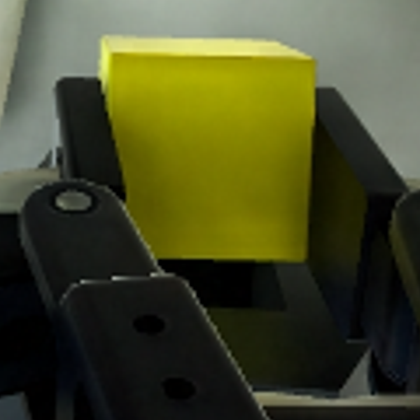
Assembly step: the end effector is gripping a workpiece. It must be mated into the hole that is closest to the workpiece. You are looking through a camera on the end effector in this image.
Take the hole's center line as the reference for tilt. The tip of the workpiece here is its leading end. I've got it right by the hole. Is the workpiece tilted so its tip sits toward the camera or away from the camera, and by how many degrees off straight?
Tip toward the camera, 11.7°
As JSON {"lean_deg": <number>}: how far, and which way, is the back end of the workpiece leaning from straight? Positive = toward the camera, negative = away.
{"lean_deg": -11.7}
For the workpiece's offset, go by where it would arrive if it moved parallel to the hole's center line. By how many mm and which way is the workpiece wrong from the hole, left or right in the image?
3.2 mm right
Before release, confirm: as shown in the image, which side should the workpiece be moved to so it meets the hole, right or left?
Left
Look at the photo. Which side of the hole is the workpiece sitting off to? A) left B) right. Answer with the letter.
B
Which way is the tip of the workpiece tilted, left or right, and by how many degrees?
Right, 2.8 degrees
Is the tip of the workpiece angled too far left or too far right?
Too far right
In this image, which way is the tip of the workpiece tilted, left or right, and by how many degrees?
Right, 2.8 degrees
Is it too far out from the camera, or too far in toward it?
Too far in toward the camera, 6.1 mm.
